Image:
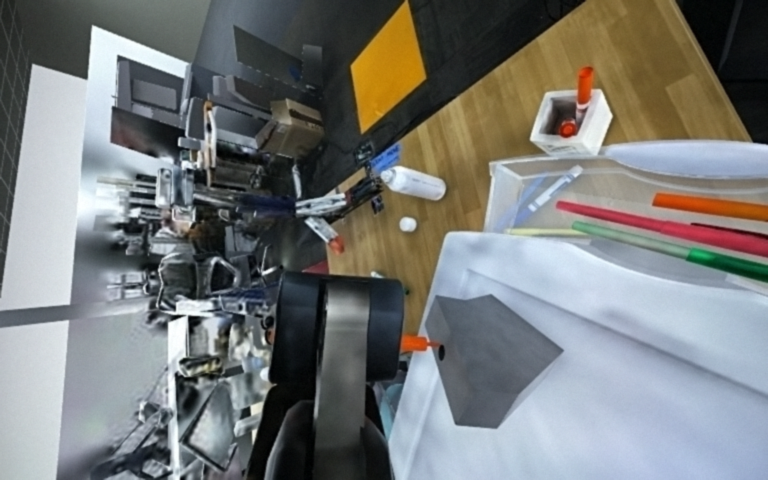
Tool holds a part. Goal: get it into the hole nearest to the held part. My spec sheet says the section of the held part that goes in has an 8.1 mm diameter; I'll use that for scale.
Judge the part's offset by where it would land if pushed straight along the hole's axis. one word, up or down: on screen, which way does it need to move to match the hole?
down
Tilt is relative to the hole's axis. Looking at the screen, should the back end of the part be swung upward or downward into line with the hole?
upward
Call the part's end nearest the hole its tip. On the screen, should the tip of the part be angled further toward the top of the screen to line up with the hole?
No
